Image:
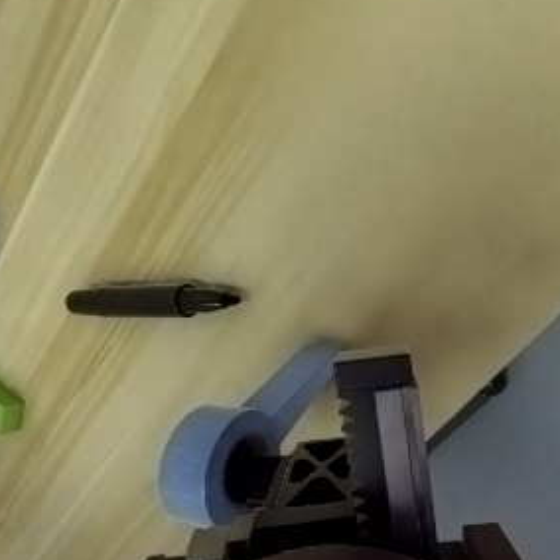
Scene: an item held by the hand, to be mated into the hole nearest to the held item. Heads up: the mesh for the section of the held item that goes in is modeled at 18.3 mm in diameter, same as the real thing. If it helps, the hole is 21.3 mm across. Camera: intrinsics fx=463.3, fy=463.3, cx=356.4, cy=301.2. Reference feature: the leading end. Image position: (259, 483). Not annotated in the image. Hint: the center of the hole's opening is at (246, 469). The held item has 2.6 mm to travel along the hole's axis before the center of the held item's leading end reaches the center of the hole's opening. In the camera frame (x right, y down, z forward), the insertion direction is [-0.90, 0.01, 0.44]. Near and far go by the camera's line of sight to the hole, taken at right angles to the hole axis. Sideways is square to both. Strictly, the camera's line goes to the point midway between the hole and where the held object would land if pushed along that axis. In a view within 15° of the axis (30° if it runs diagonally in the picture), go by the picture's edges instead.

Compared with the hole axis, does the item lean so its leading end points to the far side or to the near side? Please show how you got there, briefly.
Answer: If it were straight, the item would be seen about 55° from end-on
It's seen about 59° from end-on
Its back end leans 59 - 55 = 4° to the far side, so its leading end points to the near side
Answer: Near side
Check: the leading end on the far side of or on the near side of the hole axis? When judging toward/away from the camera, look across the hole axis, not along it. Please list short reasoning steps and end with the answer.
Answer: Leading end at (259, 483), hole at (246, 469)
Gap along the axis ≈ 2.6 mm
Pushed straight in, it lands at (253, 482)
Its miss has a component of 9.6 px to the far side
Scale that way ≈ 1.81 px/mm
Offset = 9.6 / 1.81 = 5.3 mm
Answer: Far side
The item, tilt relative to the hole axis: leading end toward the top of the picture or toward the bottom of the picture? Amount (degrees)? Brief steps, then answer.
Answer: Leading end at (259, 483)
10 mm back along its center line: (286, 484)
If it were straight, that would be at (284, 488)
The difference has a component of 4.3 px toward the top of the picture
At about 3.37 px/mm, that's 4.3 / 3.37 = 1.3 mm
Its back end leans asin(1.3 / 10) = 7° that way, so its leading end points toward the bottom of the picture
Answer: 7 degrees down
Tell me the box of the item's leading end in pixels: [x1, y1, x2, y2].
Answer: [243, 454, 273, 513]
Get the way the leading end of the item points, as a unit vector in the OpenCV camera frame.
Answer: [-0.94, 0.09, 0.33]
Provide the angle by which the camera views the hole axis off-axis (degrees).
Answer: 53
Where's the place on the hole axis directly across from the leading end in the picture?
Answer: (253, 470)
